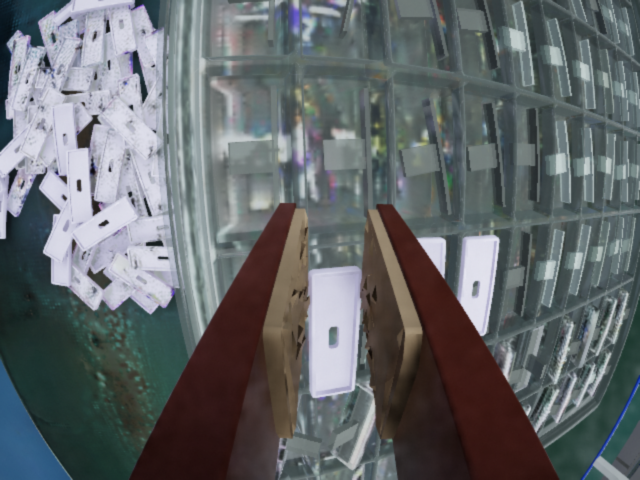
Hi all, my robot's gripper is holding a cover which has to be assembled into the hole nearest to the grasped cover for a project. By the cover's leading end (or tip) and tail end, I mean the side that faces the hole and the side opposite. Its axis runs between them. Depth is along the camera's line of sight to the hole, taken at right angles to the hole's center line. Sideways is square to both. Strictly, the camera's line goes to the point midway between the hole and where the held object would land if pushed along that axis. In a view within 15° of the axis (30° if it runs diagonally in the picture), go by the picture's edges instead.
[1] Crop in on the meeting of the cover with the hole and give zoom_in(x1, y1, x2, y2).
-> zoom_in(180, 160, 450, 430)
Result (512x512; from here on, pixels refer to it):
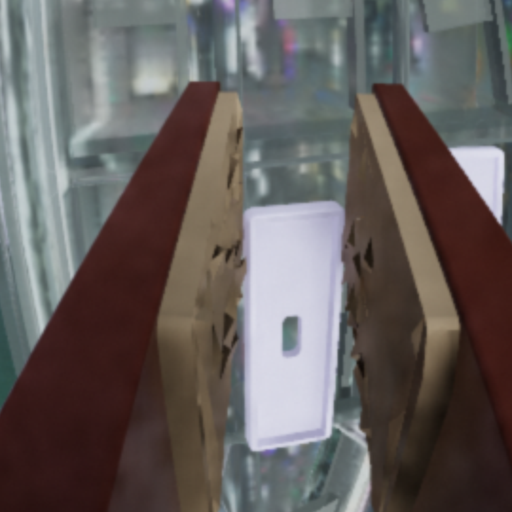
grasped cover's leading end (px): [288, 330]
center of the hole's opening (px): [325, 302]
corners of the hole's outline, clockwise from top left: [245, 169], [397, 153], [385, 402], [257, 430]
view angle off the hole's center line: 34°
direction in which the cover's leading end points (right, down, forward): [-0.25, -0.26, 0.93]
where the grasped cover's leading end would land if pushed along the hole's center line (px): [278, 314]

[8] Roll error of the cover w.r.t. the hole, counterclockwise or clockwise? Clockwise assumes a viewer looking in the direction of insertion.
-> clockwise

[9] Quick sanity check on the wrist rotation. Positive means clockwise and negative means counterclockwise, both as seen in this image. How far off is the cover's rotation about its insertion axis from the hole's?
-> 2°

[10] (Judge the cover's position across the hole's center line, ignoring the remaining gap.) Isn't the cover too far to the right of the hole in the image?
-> No

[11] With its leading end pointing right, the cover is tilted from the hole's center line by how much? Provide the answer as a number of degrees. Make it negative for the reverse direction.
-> 1
